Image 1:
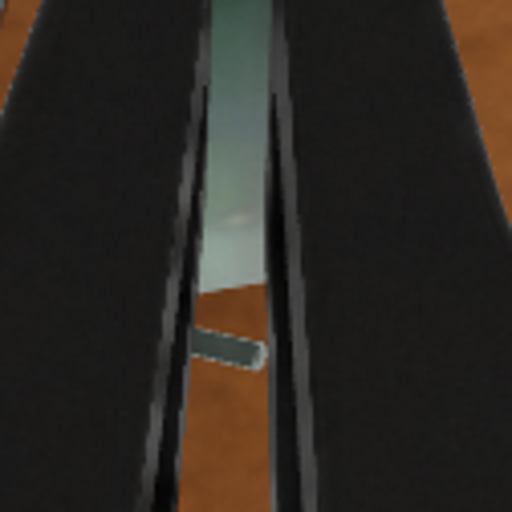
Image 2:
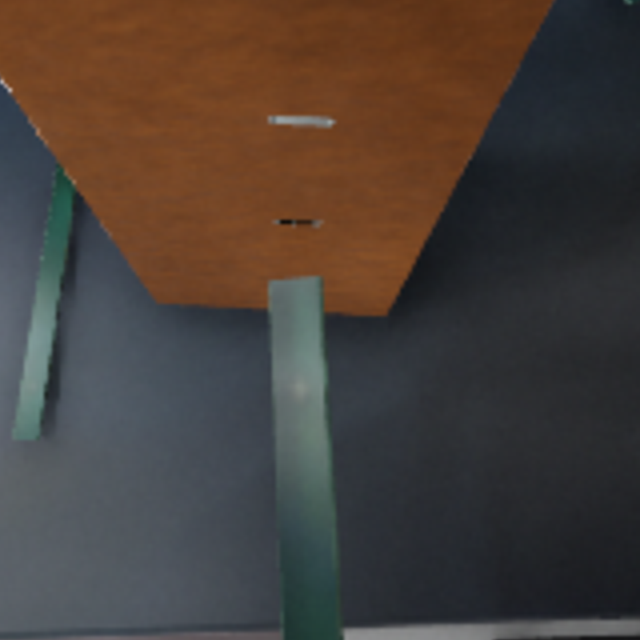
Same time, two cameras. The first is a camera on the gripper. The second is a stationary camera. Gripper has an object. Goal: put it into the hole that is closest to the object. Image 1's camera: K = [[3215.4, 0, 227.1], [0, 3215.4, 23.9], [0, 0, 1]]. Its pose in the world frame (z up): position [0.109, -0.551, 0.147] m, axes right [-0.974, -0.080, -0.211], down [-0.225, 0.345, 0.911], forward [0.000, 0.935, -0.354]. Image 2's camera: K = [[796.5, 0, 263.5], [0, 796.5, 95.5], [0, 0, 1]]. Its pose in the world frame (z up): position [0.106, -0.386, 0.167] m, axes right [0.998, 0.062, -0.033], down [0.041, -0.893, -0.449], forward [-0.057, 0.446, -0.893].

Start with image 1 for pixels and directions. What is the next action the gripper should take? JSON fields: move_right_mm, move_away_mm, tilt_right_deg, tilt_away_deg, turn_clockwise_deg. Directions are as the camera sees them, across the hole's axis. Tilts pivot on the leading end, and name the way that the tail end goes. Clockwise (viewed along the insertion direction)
{"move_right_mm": 0.1, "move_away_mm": 0.1, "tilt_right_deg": 6, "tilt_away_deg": -7, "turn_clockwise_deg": 23}
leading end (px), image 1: (235, 279)
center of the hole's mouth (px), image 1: (215, 346)
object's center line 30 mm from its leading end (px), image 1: (244, 41)
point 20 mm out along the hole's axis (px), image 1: (242, 259)
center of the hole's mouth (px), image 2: (301, 121)
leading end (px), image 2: (295, 279)
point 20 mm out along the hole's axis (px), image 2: (292, 322)
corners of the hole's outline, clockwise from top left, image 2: (272, 116), (330, 118), (330, 125), (273, 123)
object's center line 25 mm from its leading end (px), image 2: (310, 591)
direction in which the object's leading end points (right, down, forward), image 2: [-0.04, -0.94, 0.34]
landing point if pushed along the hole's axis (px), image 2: (302, 120)
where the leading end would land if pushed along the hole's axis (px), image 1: (213, 347)
